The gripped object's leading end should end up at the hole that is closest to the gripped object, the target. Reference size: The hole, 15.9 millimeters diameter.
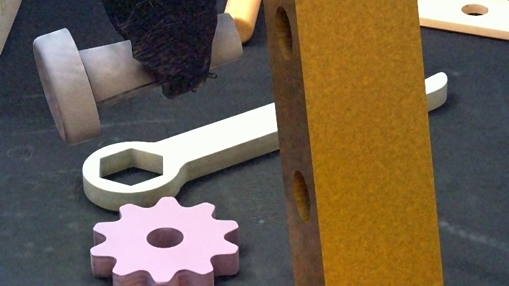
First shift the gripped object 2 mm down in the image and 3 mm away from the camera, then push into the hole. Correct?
No. Tilt the gripped object's rear end 8° up in the image and 3° toward the camera, pivoting on its leading end. Then make that move, and slide it straight in.
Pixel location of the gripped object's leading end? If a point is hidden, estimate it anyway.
(234, 35)
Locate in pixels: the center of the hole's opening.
(283, 32)
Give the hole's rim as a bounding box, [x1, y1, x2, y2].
[275, 5, 292, 59]
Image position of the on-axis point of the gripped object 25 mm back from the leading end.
(152, 60)
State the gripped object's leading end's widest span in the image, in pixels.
48 px
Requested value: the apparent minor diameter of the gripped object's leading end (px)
9 px
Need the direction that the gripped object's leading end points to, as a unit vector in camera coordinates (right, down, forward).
[0.93, -0.30, 0.19]
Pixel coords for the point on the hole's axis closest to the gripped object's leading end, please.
(233, 40)
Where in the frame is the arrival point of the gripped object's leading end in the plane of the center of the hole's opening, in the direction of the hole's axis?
(285, 27)
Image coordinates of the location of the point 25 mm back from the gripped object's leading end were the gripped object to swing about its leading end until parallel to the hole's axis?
(150, 48)
